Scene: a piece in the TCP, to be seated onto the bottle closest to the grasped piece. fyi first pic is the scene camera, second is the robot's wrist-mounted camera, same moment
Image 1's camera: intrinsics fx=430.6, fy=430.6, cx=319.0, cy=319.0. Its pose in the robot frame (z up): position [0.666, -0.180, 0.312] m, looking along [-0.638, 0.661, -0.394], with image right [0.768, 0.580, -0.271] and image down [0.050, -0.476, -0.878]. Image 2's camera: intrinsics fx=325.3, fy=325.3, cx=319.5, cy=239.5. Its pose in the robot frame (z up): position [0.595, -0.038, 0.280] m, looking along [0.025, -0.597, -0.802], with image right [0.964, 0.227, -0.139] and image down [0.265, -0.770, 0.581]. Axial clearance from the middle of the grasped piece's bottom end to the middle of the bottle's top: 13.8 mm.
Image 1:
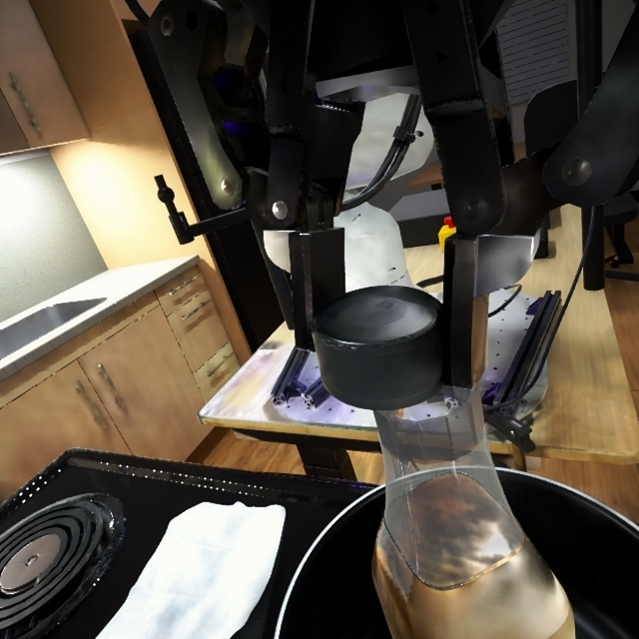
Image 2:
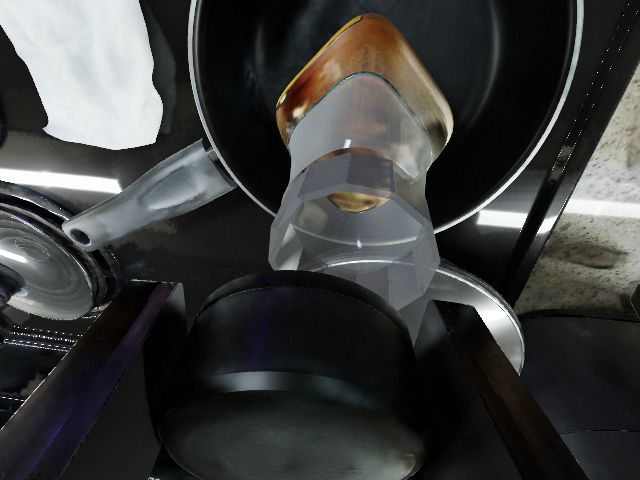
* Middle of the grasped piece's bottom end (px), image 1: (383, 369)
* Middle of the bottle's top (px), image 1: (421, 388)
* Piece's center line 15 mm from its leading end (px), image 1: (378, 325)
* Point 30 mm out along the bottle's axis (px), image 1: (403, 305)
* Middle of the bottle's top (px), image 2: (350, 261)
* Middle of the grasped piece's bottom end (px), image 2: (305, 342)
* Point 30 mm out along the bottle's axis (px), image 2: (335, 408)
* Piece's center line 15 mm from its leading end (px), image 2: (298, 426)
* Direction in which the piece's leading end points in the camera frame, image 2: [0.03, -0.58, 0.81]
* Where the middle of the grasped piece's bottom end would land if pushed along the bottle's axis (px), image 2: (316, 291)
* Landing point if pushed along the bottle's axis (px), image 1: (393, 405)
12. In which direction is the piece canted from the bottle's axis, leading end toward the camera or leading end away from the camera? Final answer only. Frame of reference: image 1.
Away
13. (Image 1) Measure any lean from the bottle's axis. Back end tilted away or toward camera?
toward
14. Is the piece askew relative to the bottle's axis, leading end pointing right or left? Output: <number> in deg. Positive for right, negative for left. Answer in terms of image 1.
-6
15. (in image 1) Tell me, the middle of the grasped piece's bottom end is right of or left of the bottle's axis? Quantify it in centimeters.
Left, 1.0 cm
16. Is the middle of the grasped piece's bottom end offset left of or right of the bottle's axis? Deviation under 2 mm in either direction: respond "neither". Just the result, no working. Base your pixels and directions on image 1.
Left
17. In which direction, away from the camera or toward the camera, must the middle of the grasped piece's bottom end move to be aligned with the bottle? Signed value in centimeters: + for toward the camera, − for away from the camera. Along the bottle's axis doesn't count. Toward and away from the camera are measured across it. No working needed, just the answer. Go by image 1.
-0.6
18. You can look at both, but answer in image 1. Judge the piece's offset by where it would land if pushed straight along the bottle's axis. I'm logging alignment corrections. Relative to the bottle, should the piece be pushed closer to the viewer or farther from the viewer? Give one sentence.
It should be pushed farther from the viewer.
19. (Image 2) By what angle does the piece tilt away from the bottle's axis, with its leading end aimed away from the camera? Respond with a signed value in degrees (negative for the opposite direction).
1
